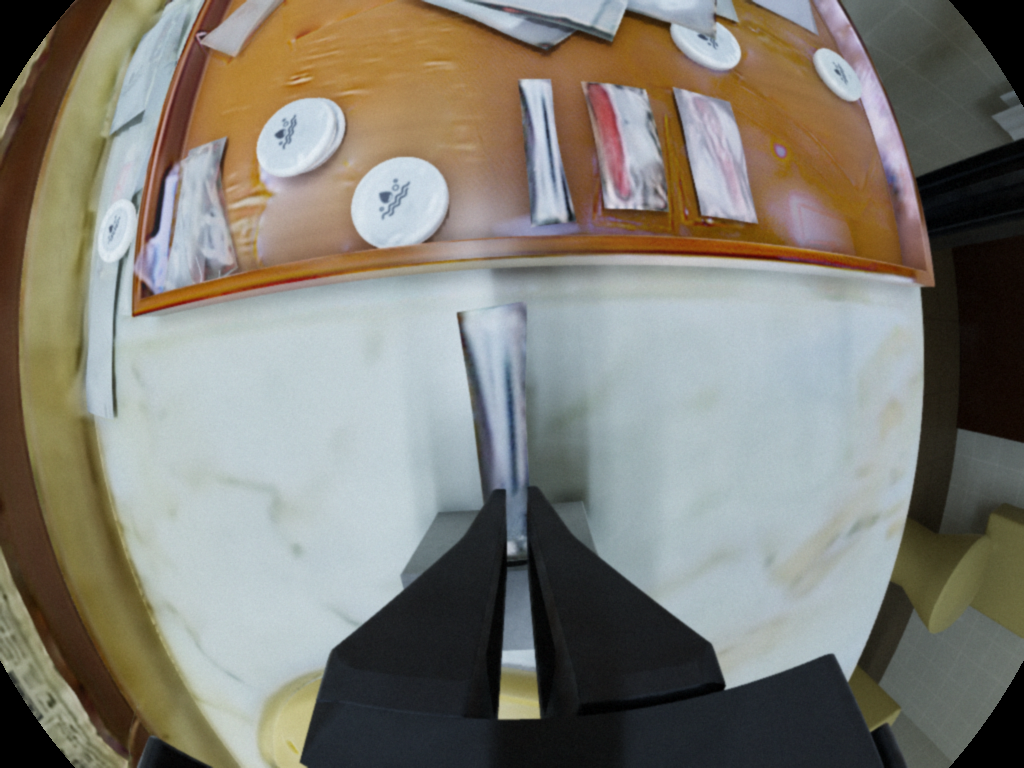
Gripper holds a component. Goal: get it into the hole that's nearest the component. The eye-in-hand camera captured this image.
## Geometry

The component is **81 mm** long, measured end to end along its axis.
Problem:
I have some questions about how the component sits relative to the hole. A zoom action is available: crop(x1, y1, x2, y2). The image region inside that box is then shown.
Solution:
crop(370, 340, 650, 620)
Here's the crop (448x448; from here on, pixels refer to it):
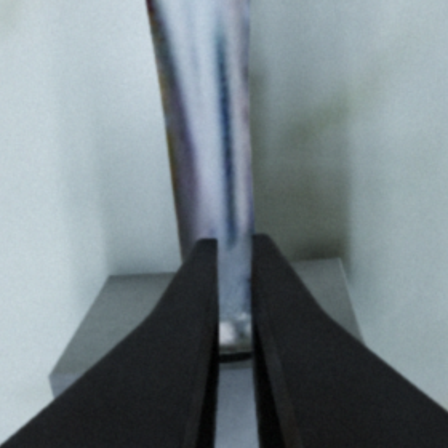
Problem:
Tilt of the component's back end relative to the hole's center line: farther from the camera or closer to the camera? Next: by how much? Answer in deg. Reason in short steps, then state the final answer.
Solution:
If it were straight, the component would be seen about 60° from end-on
It's seen about 45° from end-on
Its back end leans 60 - 45 = 15° closer to the camera, so its leading end points farther from the camera
Answer: closer, 15 deg
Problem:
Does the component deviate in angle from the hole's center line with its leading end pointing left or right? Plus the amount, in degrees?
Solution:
left, 2 deg
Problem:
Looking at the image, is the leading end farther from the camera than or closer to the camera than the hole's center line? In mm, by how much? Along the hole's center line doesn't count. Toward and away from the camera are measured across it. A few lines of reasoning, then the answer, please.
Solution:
Leading end at [228, 354], hole at [230, 355]
Gap along the axis ≈ 3.0 mm
Pushed straight in, it lands at [230, 367]
Its miss has a component of 11.1 px closer to the camera
Scale that way ≈ 2.38 px/mm
Offset = 11.1 / 2.38 = 4.7 mm
Answer: closer, 4.7 mm
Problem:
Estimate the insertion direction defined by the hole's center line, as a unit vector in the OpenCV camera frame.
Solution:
[0.11, 0.99, 0.08]
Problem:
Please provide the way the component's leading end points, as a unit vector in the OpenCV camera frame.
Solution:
[0.06, 0.94, 0.33]
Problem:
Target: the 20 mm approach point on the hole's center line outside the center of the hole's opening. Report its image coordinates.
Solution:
[219, 270]
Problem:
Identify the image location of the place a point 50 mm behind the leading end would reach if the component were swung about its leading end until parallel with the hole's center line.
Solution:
[198, 112]
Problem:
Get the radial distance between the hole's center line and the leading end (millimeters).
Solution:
4.7 mm
